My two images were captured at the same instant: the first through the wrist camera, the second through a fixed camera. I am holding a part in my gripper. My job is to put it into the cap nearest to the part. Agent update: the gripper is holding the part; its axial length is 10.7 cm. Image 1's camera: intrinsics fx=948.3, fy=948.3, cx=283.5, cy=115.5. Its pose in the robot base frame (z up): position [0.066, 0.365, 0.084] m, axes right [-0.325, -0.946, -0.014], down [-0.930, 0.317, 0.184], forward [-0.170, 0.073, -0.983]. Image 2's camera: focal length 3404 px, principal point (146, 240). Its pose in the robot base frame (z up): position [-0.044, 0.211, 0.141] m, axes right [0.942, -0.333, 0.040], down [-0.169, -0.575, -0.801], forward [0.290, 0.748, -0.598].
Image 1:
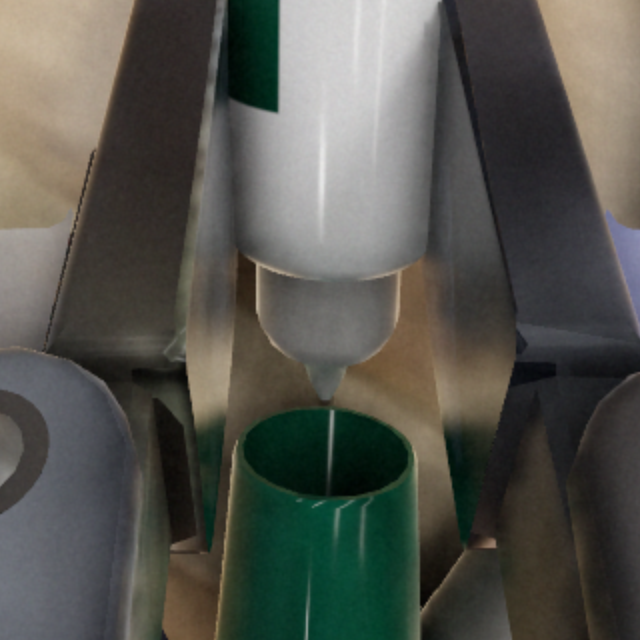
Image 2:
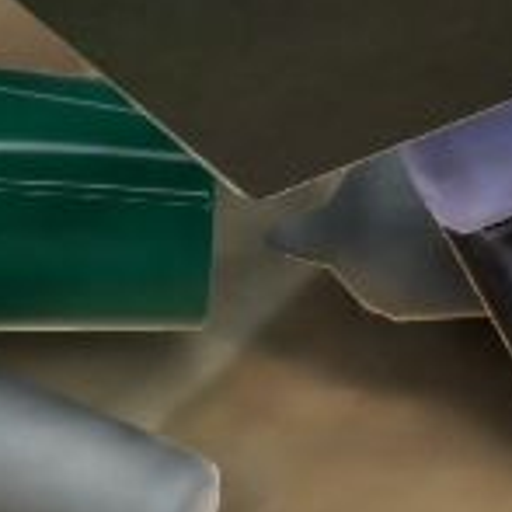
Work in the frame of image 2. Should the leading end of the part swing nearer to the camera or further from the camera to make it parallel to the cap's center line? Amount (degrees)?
nearer, 4 degrees

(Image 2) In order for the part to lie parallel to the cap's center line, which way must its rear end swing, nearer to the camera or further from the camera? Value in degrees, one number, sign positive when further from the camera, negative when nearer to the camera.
+4

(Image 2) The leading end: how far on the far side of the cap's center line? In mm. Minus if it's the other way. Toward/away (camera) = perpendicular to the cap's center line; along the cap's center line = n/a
+2

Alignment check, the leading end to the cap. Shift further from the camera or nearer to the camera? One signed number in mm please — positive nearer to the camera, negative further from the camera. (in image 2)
+2

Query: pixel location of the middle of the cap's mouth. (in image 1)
(325, 449)

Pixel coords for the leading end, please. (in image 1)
(324, 396)

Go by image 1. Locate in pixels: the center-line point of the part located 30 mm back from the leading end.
(340, 61)

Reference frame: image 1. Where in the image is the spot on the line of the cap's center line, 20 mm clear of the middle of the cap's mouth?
(337, 223)

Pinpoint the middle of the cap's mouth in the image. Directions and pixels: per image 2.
(211, 210)

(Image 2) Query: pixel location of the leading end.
(265, 240)

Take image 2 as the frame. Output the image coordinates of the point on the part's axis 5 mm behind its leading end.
(341, 234)

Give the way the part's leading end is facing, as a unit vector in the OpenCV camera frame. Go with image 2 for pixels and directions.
[-0.99, 0.08, 0.08]

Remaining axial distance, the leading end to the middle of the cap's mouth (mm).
4 mm

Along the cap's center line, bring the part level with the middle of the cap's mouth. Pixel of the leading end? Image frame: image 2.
(209, 237)

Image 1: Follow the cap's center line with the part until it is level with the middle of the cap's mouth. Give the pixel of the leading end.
(322, 435)
